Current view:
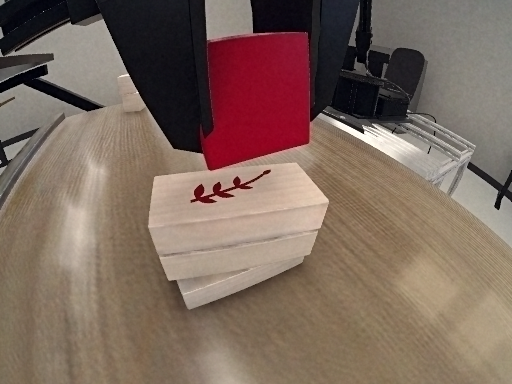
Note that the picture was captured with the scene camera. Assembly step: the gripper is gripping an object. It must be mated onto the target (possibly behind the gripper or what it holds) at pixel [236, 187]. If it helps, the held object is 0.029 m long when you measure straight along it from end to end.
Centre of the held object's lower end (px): (245, 134)
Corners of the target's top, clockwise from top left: (153, 175), (296, 161), (330, 200), (146, 226)
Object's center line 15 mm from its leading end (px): (239, 87)
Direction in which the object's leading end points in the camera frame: [0.10, 0.75, 0.65]
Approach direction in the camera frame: [-0.06, 0.81, 0.58]
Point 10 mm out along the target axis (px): (236, 162)
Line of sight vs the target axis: 55°
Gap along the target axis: 20 mm
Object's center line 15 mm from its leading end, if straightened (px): (248, 85)
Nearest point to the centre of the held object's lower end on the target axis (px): (237, 133)
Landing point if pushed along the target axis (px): (243, 188)

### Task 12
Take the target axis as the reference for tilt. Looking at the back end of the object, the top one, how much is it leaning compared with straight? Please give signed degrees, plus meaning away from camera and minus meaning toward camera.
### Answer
-5°

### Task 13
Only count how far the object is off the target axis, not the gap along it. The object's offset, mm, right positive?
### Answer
2 mm

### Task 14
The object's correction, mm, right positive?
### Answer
-2 mm

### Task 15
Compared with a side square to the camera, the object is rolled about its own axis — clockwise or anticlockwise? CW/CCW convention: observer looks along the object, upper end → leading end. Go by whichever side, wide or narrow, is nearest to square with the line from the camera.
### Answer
Anticlockwise

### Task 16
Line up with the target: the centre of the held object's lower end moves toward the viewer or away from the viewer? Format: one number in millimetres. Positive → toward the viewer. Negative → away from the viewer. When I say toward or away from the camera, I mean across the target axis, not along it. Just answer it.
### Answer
-1

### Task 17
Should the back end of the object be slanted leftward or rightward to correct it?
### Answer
It should be slanted rightward.
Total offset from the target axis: 3 mm
